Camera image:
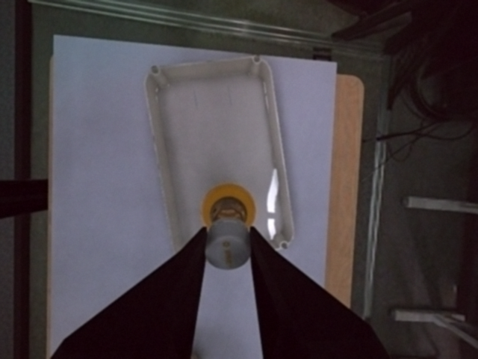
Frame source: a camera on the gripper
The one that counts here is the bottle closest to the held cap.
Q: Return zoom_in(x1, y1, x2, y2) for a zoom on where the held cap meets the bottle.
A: zoom_in(190, 170, 290, 270)
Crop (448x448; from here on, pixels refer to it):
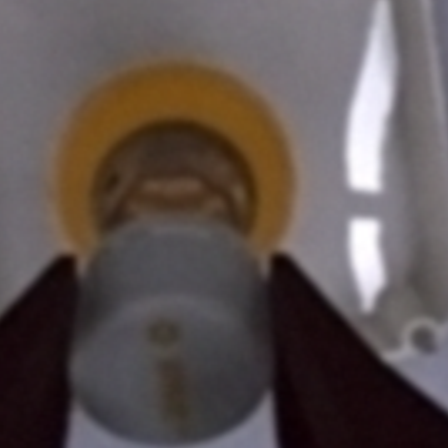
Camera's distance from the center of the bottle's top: 13.1 cm
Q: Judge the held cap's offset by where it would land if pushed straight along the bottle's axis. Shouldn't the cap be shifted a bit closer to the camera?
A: Yes
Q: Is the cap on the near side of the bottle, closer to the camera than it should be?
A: No
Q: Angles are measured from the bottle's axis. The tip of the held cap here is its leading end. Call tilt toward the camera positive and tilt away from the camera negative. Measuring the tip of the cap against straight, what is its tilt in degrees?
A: +22°
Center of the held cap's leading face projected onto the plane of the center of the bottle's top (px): [173, 267]
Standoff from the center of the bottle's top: 8.8 mm
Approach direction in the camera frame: [-0.07, -0.03, 1.00]
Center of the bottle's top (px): [174, 236]
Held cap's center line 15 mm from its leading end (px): [172, 358]
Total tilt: 22°
